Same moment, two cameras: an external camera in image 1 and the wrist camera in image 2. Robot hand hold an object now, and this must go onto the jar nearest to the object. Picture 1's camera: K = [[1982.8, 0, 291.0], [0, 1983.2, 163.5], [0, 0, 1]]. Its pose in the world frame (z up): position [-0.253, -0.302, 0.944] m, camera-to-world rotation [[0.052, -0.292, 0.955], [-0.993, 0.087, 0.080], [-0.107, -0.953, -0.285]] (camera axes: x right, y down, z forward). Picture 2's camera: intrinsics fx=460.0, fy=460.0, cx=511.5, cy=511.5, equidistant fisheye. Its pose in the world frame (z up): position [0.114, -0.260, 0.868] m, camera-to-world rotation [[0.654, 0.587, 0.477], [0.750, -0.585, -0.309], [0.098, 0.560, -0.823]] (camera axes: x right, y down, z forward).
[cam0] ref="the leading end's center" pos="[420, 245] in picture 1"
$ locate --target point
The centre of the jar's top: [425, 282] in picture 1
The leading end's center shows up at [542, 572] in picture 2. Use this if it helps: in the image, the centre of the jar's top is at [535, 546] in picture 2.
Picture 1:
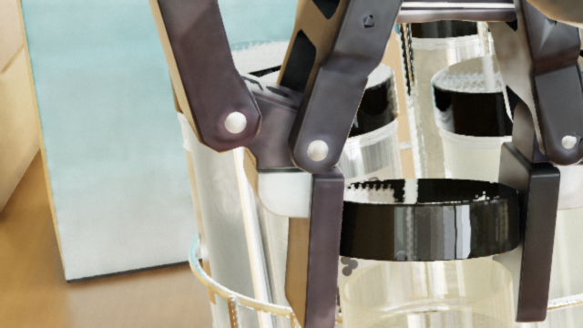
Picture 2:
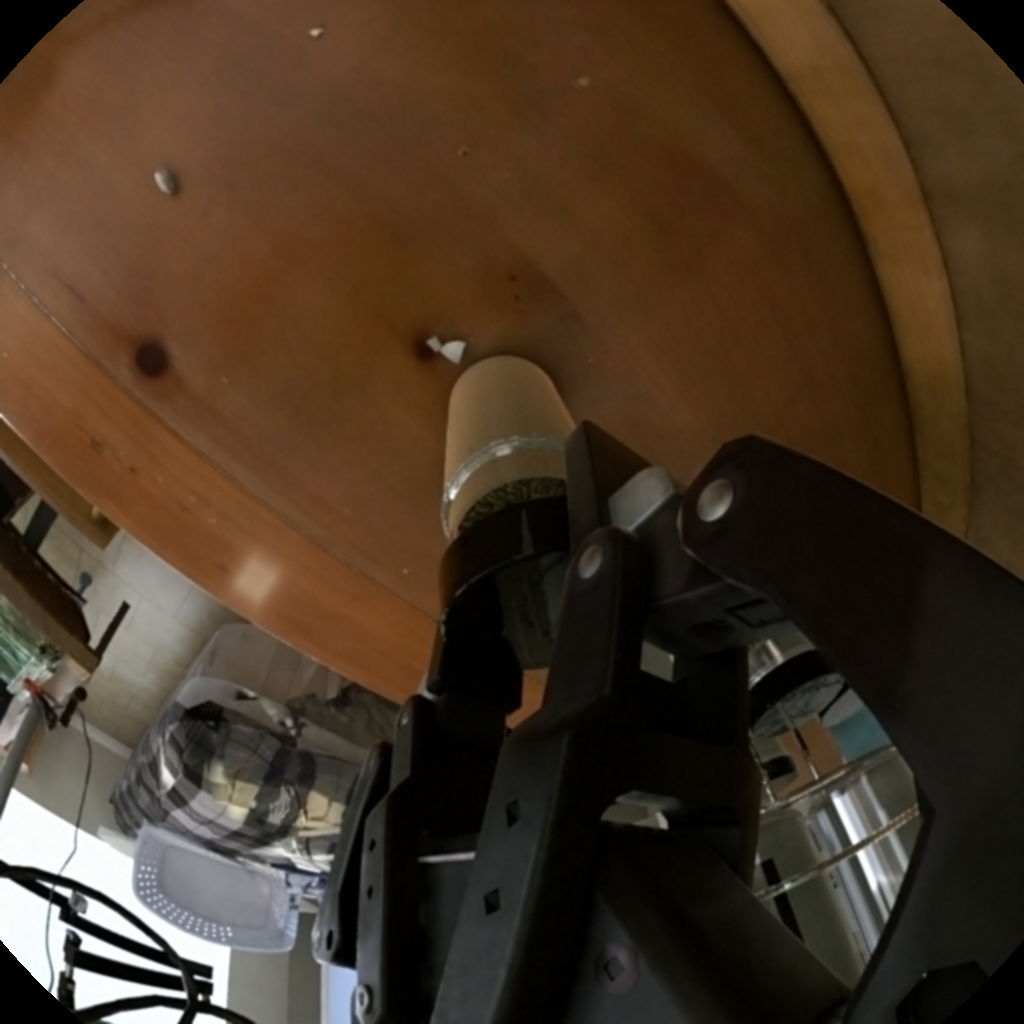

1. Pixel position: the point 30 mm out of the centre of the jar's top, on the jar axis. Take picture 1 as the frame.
[413, 157]
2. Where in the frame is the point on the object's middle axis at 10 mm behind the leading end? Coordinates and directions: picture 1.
[419, 201]
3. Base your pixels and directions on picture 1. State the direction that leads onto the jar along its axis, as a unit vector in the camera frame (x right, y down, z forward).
[0.11, 0.95, 0.28]
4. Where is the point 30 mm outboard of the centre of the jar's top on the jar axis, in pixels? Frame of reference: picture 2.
[557, 648]
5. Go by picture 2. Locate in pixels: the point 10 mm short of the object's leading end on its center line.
[551, 611]
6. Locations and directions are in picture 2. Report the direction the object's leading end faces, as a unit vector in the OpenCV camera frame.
[-0.15, -0.69, 0.70]
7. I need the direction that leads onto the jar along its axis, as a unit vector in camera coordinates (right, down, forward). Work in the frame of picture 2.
[-0.10, -0.56, 0.82]
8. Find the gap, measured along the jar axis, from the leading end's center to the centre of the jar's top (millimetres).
9.1 mm
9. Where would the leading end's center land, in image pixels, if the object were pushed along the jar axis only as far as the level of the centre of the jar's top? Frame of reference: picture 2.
[536, 546]
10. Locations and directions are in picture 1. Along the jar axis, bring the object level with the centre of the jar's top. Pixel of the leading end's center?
[423, 283]
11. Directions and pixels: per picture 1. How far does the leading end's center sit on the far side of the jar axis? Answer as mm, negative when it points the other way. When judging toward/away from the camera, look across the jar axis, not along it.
0.0
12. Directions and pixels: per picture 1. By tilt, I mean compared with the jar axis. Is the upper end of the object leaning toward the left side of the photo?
No
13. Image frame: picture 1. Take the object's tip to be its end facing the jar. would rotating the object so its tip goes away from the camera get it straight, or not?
yes
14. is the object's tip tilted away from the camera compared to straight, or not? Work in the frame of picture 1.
no
